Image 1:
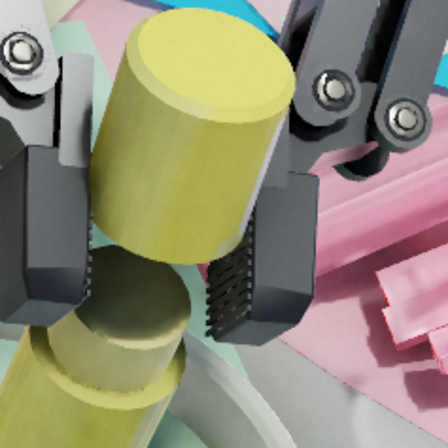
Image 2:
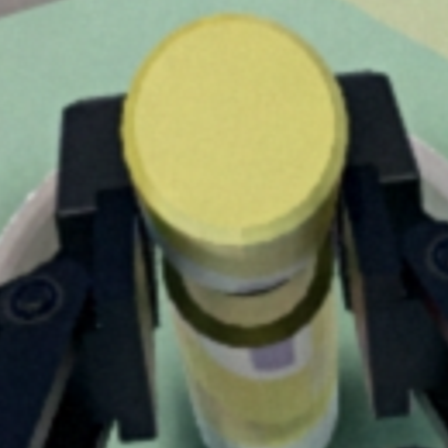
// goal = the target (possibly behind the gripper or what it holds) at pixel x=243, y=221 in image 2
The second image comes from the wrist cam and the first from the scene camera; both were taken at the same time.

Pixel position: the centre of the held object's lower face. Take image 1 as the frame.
[163, 206]
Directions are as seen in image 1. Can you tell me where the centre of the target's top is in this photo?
[129, 296]
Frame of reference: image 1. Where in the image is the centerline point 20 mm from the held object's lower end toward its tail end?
[205, 83]
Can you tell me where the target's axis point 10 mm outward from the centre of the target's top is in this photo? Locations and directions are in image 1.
[151, 248]
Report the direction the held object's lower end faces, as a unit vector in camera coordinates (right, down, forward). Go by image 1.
[-0.25, 0.75, 0.62]
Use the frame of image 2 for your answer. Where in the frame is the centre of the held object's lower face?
[237, 183]
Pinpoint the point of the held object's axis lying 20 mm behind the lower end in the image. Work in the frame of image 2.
[234, 132]
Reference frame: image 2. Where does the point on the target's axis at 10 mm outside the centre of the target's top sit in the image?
[238, 185]
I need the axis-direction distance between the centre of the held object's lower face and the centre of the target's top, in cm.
1.57 cm
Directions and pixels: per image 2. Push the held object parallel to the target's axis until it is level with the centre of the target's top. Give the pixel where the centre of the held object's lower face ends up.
[244, 241]
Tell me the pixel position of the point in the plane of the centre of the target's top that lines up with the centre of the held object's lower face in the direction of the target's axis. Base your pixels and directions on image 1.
[128, 282]
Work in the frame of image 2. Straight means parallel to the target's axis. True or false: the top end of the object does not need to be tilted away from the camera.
False
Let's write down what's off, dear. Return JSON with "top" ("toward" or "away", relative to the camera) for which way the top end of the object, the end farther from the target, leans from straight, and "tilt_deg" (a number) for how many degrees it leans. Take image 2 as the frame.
{"top": "toward", "tilt_deg": 10}
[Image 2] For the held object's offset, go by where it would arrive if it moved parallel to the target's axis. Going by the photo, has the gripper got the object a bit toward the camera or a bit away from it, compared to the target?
A bit toward the camera, 2.2 mm.
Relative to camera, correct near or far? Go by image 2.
Far
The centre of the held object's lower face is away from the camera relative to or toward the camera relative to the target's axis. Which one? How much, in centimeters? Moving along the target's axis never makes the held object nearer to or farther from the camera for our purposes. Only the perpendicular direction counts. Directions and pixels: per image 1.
Away, 0.21 cm
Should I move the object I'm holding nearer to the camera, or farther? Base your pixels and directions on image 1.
I should move it nearer.
